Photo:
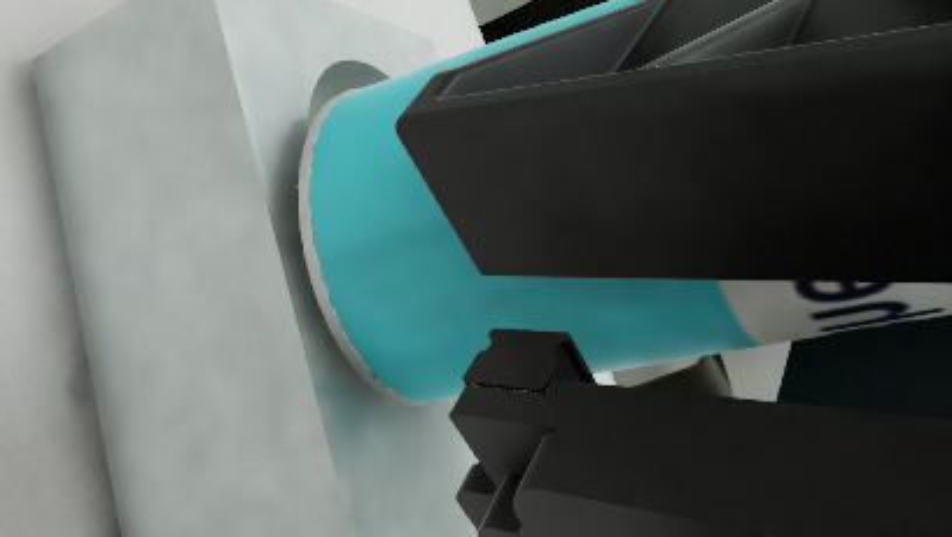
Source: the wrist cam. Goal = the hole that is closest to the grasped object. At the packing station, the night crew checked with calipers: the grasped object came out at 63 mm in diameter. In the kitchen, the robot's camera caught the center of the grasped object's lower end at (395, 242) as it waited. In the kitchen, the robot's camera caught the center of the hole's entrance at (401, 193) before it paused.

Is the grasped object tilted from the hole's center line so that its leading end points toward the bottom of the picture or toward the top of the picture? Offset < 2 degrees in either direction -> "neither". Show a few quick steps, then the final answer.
Leading end at (395, 242)
10 mm back along its center line: (438, 231)
If it were straight, that would be at (436, 225)
The difference has a component of 5.5 px toward the bottom of the picture
At about 5.18 px/mm, that's 5.5 / 5.18 = 1.1 mm
Its tail end leans asin(1.1 / 10) = 6° that way, so its leading end points toward the top of the picture
Answer: Up
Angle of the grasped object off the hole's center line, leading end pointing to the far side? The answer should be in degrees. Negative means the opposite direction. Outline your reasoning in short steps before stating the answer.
Leading end at (395, 242)
10 mm back along its center line: (438, 231)
If it were straight, that would be at (436, 225)
The difference has a component of 0.4 px to the near side
At about 2.27 px/mm, that's 0.4 / 2.27 = 0.2 mm
Its tail end leans asin(0.2 / 10) = 1° that way, so its leading end points to the far side
Answer: +1
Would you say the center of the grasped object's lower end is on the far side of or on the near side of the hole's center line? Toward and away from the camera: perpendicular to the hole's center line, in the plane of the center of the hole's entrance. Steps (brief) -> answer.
Leading end at (395, 242), hole at (401, 193)
Gap along the axis ≈ 3.8 mm
Pushed straight in, it lands at (379, 248)
Its miss has a component of 40.8 px to the near side
Scale that way ≈ 2.29 px/mm
Offset = 40.8 / 2.29 = 17.8 mm
Answer: Near side
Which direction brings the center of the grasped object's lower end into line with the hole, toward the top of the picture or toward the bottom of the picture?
Up
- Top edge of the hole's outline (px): (346, 59)
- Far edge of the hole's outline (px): (456, 173)
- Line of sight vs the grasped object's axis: 60 degrees
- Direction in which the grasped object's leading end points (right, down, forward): [-0.85, 0.28, 0.45]
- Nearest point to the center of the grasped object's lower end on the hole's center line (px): (415, 187)
